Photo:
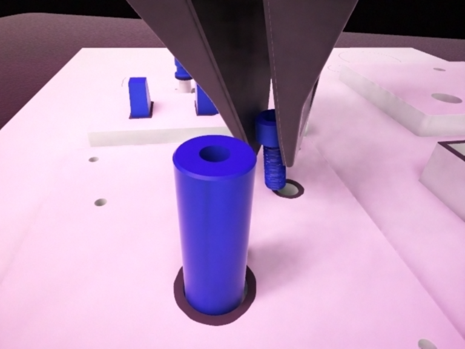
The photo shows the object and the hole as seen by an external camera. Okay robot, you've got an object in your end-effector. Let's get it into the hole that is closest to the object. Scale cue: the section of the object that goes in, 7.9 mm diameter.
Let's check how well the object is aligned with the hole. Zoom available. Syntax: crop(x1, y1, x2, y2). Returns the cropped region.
crop(210, 100, 340, 230)
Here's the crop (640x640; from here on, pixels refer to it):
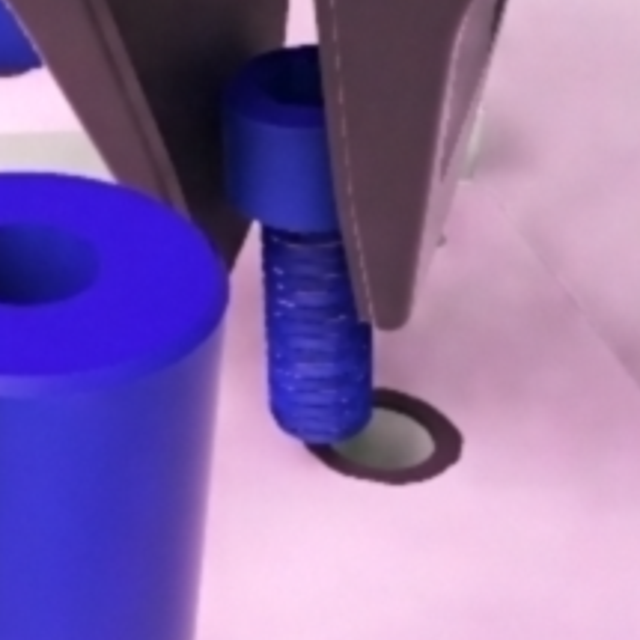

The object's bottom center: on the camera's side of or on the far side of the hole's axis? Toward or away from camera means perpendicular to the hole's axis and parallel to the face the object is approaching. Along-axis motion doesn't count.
camera's side

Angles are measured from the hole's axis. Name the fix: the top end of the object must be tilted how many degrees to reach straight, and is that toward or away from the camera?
4 degrees away from the camera

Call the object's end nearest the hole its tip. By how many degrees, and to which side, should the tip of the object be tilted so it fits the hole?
7° to the left

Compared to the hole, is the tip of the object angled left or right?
Right.
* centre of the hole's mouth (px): (379, 433)
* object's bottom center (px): (320, 410)
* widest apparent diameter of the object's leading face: 104 px
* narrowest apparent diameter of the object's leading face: 65 px
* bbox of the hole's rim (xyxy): [324, 400, 434, 469]
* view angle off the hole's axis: 53 deg
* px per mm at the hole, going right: 13.0
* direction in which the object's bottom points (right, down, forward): [0.10, 0.79, 0.60]
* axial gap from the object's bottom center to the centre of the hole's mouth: 0.0023 m
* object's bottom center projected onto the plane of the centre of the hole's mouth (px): (317, 434)
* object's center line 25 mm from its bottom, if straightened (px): (365, 113)
